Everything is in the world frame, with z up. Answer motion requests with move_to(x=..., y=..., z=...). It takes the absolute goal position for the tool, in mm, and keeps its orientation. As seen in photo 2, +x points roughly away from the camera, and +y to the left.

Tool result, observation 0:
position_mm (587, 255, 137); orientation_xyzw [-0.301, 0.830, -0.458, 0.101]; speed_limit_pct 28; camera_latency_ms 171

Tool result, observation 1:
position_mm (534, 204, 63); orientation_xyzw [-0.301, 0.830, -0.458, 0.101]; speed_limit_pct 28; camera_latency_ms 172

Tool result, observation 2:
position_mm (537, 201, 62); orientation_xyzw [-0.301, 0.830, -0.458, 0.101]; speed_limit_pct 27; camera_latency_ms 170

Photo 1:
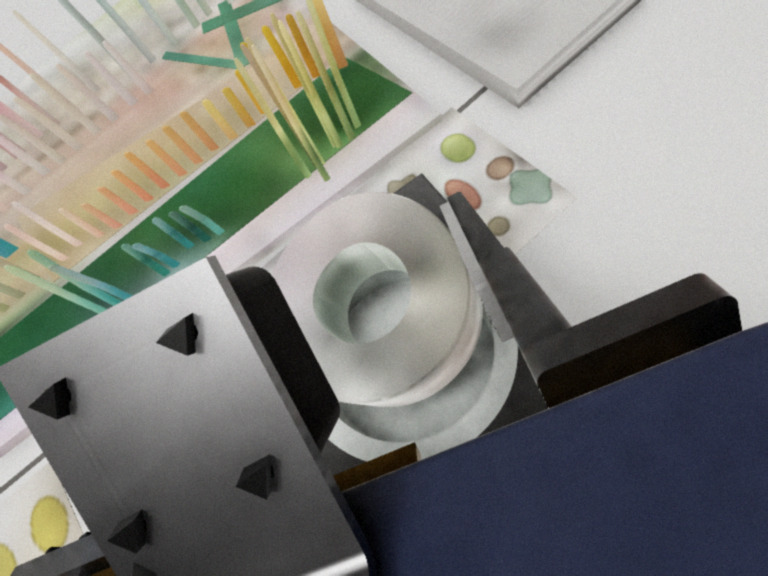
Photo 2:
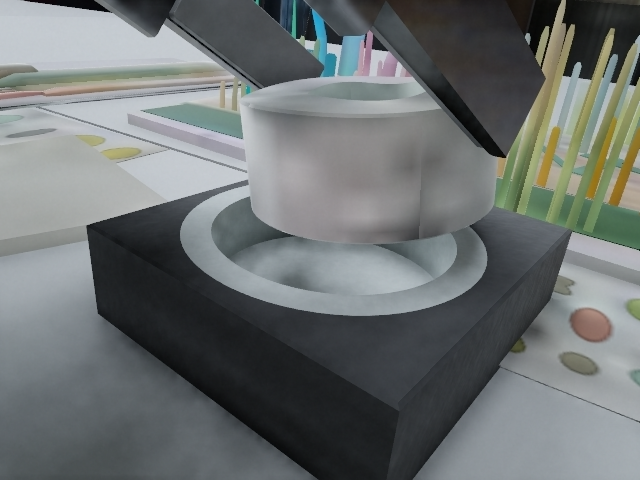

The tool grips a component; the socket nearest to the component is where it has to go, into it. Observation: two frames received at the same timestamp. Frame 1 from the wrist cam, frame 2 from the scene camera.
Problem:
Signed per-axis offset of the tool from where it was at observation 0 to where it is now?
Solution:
(-50, -54, -75)
